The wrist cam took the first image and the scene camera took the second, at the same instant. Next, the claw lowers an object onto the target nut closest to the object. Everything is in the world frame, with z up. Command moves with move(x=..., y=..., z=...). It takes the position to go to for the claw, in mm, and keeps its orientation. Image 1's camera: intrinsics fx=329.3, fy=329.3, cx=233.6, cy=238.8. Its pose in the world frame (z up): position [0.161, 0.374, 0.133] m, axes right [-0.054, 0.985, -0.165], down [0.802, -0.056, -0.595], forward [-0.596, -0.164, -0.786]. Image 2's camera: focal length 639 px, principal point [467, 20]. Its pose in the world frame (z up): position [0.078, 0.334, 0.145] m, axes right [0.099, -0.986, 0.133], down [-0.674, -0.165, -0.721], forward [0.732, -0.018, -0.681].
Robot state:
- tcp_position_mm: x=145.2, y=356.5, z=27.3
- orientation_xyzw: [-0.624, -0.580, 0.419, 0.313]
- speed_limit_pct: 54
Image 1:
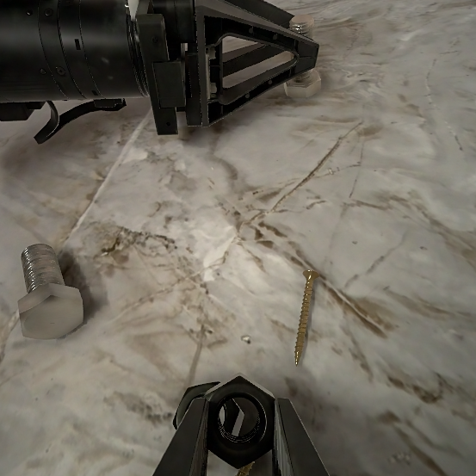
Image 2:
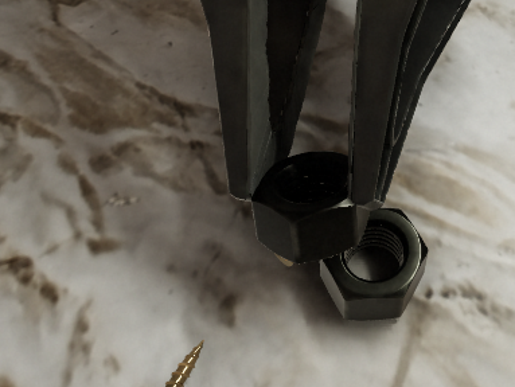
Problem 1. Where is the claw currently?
x=145.2, y=356.5, z=27.3
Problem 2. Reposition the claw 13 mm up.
move(x=145.2, y=356.5, z=40.3)
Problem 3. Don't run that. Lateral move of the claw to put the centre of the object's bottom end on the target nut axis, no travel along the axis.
move(x=145.5, y=344.0, z=27.3)
